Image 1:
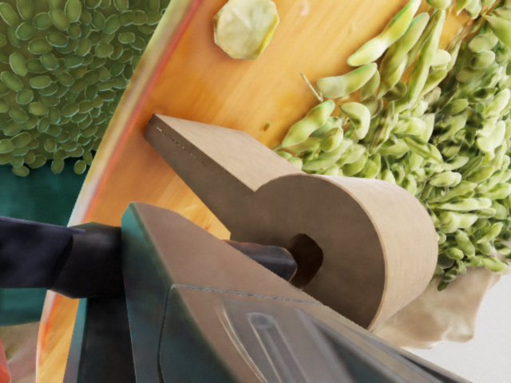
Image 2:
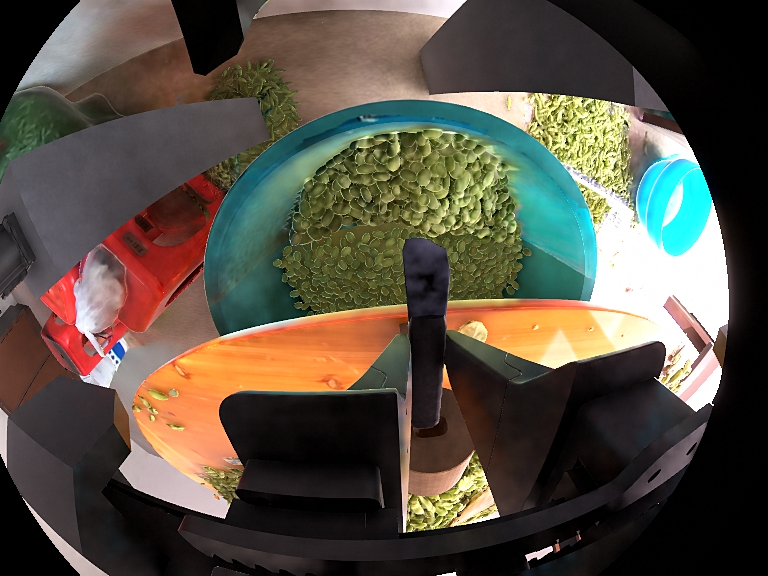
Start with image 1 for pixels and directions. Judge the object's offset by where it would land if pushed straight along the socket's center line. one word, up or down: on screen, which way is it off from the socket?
down
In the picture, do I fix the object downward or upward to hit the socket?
Fix it upward in the picture.
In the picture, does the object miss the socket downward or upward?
It misses downward in the picture.
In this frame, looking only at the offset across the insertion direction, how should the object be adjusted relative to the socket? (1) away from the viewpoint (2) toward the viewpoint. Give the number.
2
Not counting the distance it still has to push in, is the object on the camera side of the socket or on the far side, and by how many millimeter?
On the far side, 2.7 mm.
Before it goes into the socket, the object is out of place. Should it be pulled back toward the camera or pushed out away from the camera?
Pulled back
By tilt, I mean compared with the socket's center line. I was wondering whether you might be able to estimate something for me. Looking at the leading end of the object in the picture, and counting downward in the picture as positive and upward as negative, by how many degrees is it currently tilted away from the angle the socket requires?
+13°
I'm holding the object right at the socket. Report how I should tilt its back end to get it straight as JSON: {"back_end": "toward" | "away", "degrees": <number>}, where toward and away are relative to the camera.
{"back_end": "toward", "degrees": 5}
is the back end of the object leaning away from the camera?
yes
